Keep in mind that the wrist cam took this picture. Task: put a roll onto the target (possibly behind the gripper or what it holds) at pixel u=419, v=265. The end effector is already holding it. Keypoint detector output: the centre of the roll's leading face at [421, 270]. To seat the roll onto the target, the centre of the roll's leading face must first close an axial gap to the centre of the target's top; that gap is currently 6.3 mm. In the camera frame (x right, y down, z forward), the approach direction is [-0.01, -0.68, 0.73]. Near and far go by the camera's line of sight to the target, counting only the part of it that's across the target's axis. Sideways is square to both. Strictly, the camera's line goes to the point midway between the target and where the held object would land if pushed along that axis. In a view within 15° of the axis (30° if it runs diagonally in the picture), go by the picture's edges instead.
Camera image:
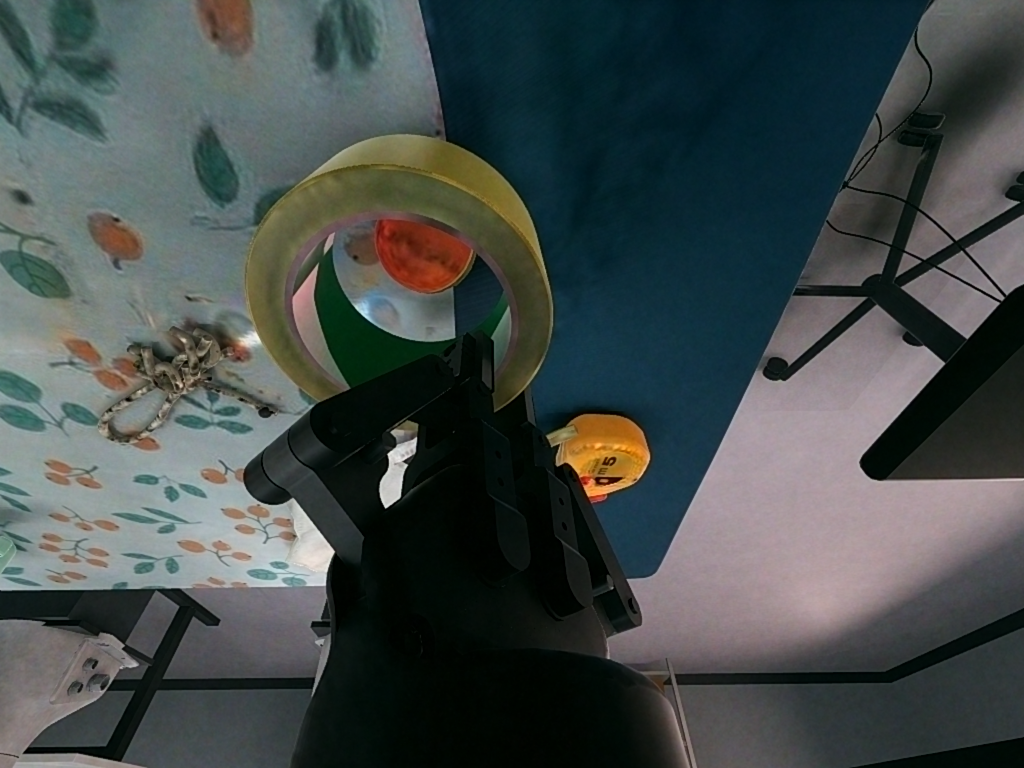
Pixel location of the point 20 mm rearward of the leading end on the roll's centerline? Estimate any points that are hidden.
[415, 291]
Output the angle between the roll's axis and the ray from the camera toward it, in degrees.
26
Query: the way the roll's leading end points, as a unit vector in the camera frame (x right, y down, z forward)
[-0.04, -0.63, 0.78]
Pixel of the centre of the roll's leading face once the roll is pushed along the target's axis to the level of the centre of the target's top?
[423, 263]
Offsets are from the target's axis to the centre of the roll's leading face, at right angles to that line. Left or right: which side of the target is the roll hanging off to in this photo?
right
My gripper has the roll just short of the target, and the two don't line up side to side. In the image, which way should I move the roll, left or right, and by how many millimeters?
Left, 1.6 mm
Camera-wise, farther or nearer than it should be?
Nearer
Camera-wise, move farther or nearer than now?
Farther
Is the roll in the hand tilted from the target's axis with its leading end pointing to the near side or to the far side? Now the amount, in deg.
4° to the far side
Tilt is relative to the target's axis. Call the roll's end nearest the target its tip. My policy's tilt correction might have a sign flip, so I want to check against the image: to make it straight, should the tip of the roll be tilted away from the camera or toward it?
The tip should be tilted toward the camera.
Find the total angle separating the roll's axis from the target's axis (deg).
5
